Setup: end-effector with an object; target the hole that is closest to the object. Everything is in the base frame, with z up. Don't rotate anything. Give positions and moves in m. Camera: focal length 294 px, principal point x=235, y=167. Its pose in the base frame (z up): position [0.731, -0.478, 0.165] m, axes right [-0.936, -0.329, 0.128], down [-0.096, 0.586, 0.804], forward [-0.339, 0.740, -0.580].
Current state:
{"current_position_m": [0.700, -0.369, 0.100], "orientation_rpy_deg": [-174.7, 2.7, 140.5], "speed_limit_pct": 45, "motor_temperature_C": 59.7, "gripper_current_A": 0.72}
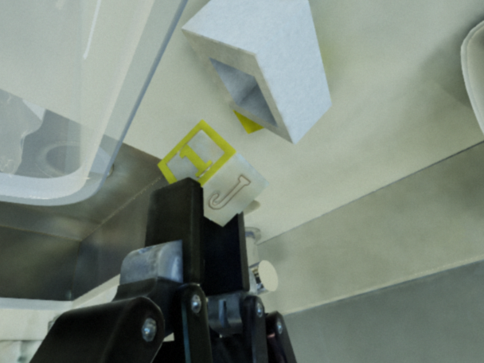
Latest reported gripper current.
0.72 A
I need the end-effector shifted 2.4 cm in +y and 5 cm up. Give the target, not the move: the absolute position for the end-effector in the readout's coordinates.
[0.700, -0.345, 0.150]
